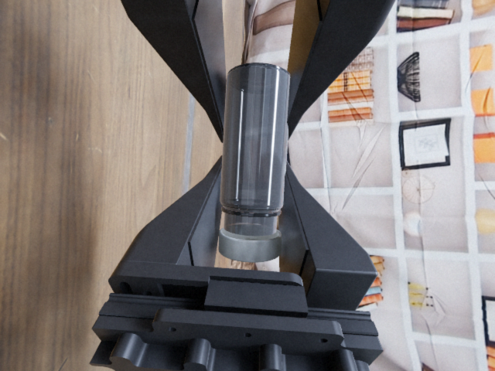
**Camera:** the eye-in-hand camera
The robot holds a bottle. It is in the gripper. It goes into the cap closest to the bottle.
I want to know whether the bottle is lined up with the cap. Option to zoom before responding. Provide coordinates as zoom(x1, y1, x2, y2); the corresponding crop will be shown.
zoom(100, 20, 370, 290)
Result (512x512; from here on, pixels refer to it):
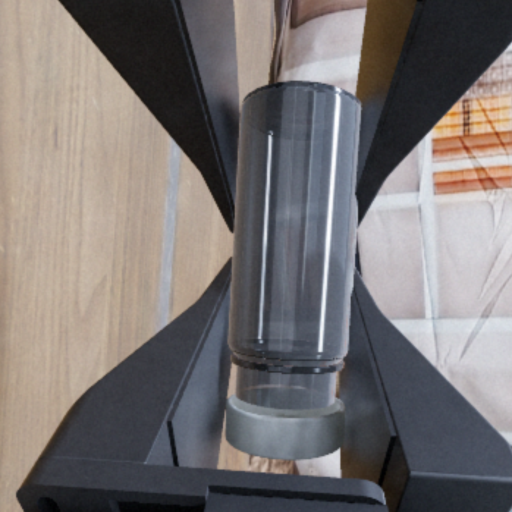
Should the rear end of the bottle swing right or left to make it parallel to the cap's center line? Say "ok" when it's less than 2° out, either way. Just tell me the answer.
ok
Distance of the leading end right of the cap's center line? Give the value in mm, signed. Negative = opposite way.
0
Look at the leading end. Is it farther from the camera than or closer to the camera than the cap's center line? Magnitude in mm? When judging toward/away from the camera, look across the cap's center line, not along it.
2 mm farther
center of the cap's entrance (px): (285, 401)
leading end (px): (285, 395)
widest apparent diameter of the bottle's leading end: 100 px
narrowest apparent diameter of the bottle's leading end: 24 px
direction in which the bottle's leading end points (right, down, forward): [-0.06, 1.00, 0.05]
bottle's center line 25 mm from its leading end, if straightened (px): (288, 313)
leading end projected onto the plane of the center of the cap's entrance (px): (284, 399)
